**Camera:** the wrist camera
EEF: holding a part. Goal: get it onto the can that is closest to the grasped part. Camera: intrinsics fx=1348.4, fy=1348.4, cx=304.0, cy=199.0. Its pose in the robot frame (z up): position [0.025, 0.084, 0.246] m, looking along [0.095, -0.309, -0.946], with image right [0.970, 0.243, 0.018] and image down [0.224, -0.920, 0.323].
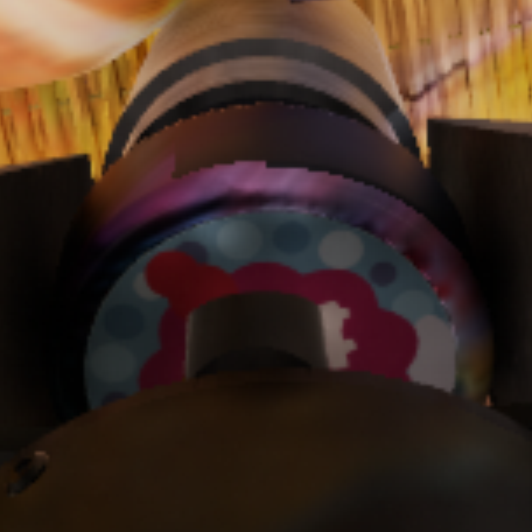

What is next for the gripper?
Tilt the part's back end 2° to the left and 8° toward the viewer, pivoting on its leading end. Move the part 1 mm to the left and 3 mm toward the viewer. Then slide it straight on.
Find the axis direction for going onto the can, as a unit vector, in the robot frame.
[0.00, 0.00, -1.00]
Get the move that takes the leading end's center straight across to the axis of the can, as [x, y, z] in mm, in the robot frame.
[-1.4, 2.9, 0.0]
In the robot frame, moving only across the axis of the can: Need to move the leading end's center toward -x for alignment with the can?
Yes
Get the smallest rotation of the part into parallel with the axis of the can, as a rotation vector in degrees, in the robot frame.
[-7, -4, 0]
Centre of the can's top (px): (262, 233)
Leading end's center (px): (267, 294)
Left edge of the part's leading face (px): (57, 293)
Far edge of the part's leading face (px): (261, 461)
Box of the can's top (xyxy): [103, 79, 420, 376]
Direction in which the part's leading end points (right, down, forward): [-0.05, -0.45, 0.89]
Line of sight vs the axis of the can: 20°
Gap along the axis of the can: 12 mm
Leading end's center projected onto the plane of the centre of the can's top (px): (268, 256)
